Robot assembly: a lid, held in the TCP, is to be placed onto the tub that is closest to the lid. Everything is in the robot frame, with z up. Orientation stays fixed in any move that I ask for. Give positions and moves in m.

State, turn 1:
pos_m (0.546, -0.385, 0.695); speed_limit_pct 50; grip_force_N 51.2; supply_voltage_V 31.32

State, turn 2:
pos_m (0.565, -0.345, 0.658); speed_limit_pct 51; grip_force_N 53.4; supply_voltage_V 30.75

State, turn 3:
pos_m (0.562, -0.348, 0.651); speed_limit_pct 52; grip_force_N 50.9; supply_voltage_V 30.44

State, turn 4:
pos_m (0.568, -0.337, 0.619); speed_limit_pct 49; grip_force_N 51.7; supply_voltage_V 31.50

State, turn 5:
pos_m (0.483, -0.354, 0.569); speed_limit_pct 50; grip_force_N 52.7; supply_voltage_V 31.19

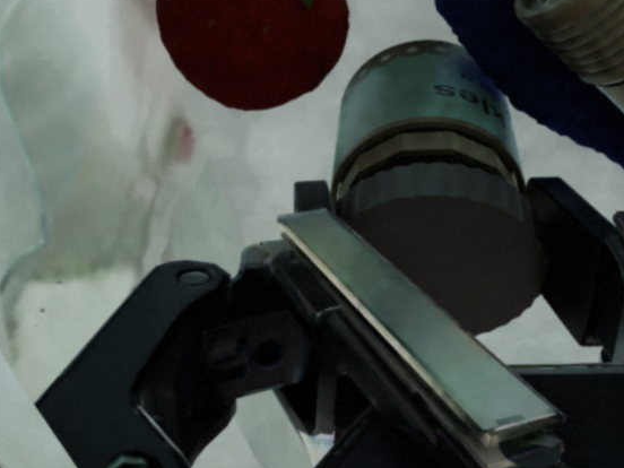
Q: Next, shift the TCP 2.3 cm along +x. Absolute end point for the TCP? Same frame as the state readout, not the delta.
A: (0.506, -0.354, 0.569)

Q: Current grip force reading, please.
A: 52.7 N

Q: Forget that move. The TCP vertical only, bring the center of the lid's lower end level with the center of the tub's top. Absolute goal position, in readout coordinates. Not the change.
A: (0.483, -0.354, 0.561)
